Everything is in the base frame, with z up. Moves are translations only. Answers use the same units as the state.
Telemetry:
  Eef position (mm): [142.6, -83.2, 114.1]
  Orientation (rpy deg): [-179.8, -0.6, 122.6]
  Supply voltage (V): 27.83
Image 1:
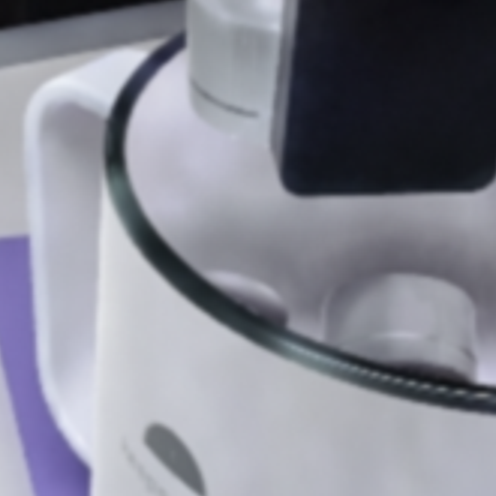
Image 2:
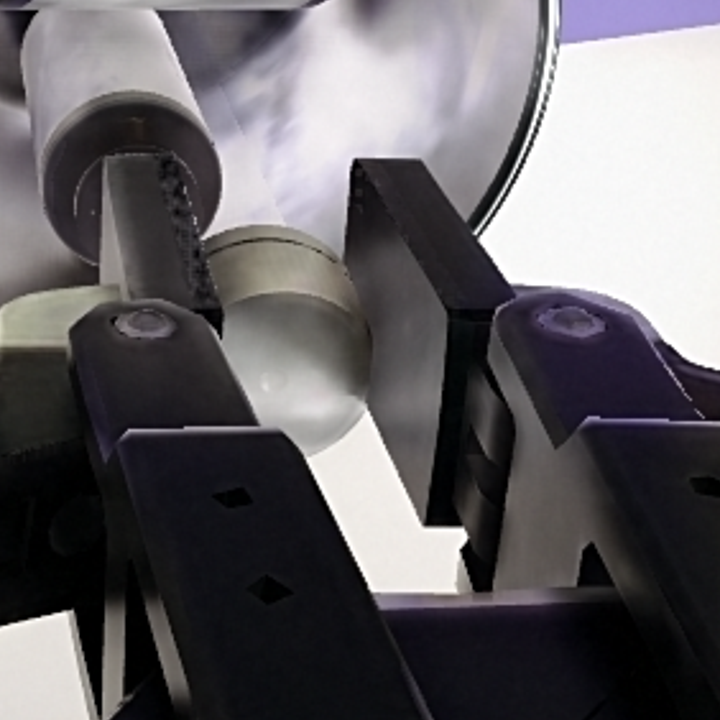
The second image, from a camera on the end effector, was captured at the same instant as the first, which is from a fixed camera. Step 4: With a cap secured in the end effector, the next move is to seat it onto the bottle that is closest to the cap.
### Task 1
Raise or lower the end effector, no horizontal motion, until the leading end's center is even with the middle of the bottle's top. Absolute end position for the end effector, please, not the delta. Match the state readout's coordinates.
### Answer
[142.6, -83.2, 78.8]
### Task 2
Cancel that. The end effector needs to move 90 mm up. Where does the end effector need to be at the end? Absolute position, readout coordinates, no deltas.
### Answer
[142.6, -83.2, 204.1]
